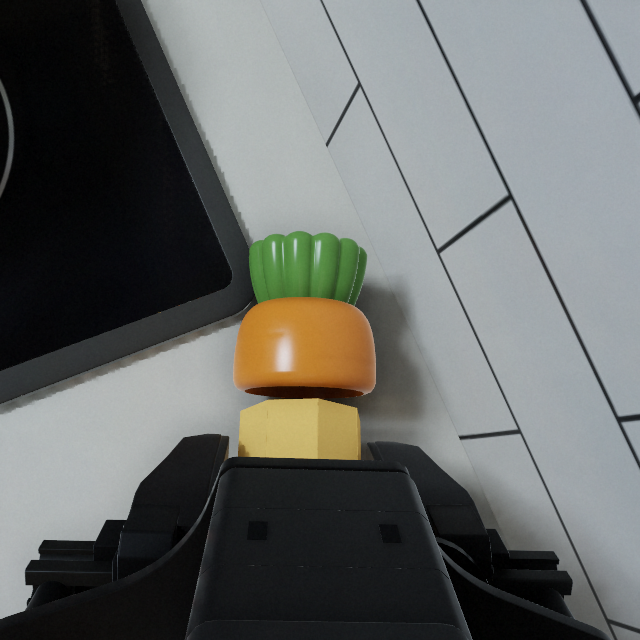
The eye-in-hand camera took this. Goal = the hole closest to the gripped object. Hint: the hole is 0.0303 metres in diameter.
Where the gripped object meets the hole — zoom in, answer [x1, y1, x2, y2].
[170, 310, 410, 550]
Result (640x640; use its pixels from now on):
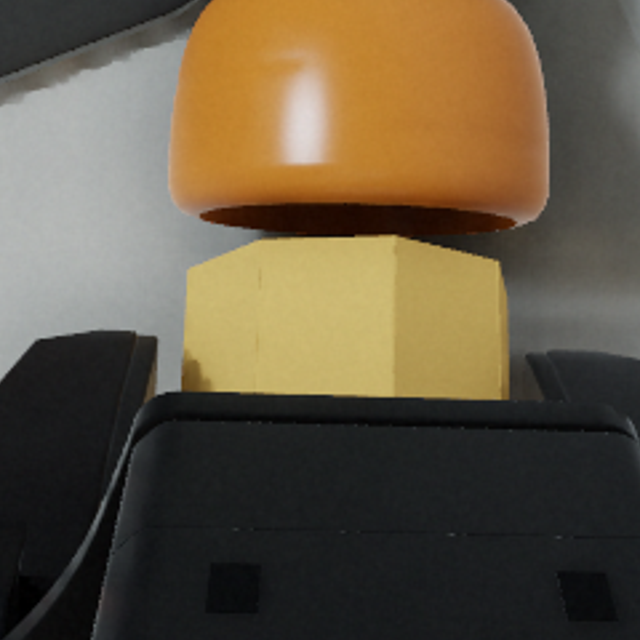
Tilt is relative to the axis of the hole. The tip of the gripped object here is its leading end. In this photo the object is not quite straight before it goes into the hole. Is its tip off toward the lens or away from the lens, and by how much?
Away from the lens, 11.9°
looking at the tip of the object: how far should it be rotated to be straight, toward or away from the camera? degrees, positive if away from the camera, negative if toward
-11.9°
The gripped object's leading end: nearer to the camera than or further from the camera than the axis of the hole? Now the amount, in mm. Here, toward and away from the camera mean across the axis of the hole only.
Unclear from this view: probably between 4.0 mm nearer and 7.0 mm further. A closer look or another angle would help.
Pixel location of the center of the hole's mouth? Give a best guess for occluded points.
x=357, y=220
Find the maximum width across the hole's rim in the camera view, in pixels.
320
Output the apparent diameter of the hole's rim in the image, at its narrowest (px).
32
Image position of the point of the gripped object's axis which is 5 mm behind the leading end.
x=350, y=333
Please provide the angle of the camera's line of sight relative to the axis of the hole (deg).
84.3
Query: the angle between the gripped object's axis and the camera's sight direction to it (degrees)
74.4
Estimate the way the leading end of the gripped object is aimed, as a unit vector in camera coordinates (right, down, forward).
[0.01, -0.92, 0.40]
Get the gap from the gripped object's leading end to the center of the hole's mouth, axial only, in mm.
5.9
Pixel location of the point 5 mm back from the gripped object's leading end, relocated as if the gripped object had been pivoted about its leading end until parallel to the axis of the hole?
x=349, y=335
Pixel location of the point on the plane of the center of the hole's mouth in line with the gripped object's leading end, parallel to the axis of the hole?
x=352, y=220
